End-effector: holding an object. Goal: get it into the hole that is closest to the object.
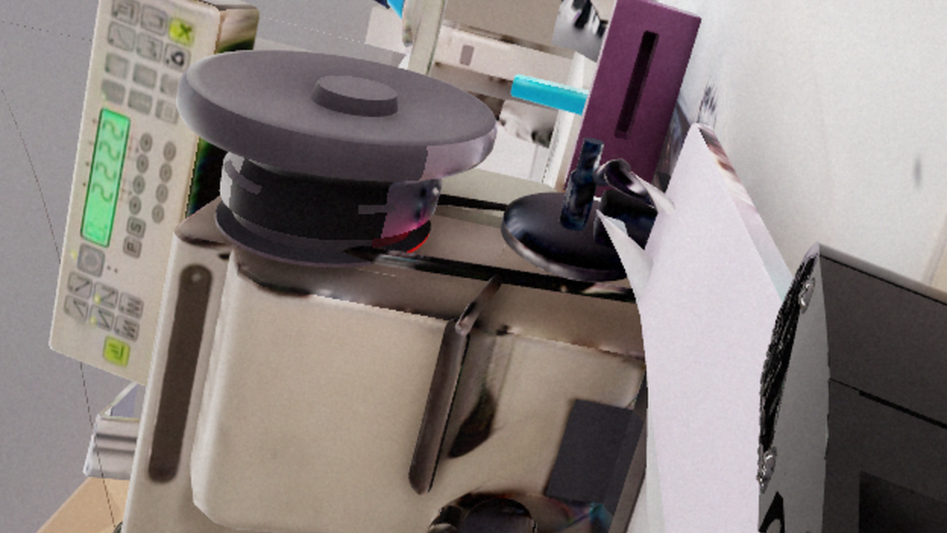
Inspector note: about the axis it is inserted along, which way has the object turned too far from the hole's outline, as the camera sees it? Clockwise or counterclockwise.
clockwise
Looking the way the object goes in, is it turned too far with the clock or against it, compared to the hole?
With it
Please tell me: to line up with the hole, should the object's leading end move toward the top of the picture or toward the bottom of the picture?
up
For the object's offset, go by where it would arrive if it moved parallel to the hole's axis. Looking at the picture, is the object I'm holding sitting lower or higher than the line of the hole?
lower
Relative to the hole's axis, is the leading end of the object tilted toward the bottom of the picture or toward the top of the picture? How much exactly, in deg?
2 degrees up
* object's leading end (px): [672, 200]
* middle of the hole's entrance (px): [636, 86]
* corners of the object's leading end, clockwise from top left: [690, 122], [710, 128], [654, 274], [636, 270]
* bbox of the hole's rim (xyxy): [613, 29, 660, 140]
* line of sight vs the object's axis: 26 degrees
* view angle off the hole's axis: 13 degrees
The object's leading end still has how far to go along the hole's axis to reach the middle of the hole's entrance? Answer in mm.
Hard to tell from nearly end-on: probably 149 to 195 mm. A look from the side would help.
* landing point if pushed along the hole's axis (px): [644, 101]
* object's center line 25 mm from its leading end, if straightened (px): [679, 225]
